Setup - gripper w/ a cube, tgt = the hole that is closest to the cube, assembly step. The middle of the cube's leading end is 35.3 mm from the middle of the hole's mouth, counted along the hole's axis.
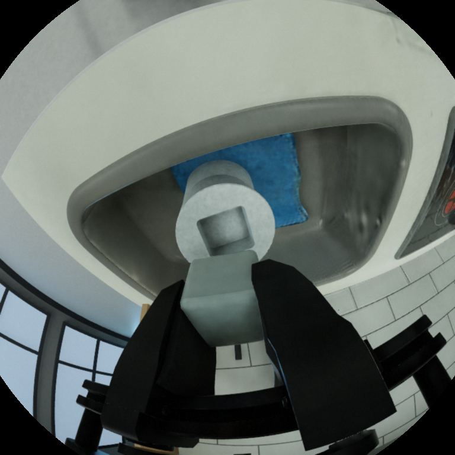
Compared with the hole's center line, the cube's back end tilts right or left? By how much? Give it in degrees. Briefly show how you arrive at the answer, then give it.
Leading end at (228, 278)
20 mm back along its center line: (229, 316)
If it were straight, that would be at (236, 316)
The difference has a component of 7.1 px left
At about 3.17 px/mm, that's 7.1 / 3.17 = 2.2 mm
Its back end leans asin(2.2 / 20) = 6° that way, so its leading end points right
Answer: left, 6 degrees
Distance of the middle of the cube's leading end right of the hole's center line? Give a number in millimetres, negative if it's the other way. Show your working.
Leading end at (228, 278), hole at (227, 234)
Gap along the axis ≈ 35.3 mm
Pushed straight in, it lands at (220, 238)
Its miss has a component of 7.5 px left
Scale that way ≈ 1.79 px/mm
Offset = 7.5 / 1.79 = 4.2 mm
Answer: -4.2
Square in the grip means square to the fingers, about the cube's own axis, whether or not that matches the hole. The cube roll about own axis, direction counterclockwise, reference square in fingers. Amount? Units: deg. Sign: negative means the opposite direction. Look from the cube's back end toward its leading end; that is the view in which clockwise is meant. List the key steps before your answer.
Across its leading end, its midline runs from (199, 282) to (258, 272)
Square in the fingers, that would run from (200, 285) to (258, 269)
So it's rolled about 8° clockwise
Answer: -8
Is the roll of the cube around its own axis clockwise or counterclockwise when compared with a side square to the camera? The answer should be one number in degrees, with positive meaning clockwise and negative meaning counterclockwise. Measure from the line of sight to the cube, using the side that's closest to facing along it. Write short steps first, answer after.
Across its leading end, its midline runs from (199, 282) to (258, 272)
Square to the camera, that would run from (198, 278) to (258, 276)
So it's rolled about 10° counterclockwise
Answer: -10
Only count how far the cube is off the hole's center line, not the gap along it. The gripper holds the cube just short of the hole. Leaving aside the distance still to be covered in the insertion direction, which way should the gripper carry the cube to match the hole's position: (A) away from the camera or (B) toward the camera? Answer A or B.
B
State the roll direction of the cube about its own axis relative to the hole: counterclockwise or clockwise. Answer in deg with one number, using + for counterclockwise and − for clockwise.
-6
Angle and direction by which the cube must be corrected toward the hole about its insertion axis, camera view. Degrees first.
6° counterclockwise
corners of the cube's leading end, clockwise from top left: (190, 257), (255, 246), (261, 294), (206, 302)
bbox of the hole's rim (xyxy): [194, 204, 255, 261]
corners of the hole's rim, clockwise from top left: (194, 221), (243, 204), (255, 246), (212, 261)
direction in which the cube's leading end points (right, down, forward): [-0.01, -0.39, 0.92]
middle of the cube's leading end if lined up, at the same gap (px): (238, 273)
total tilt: 7 degrees
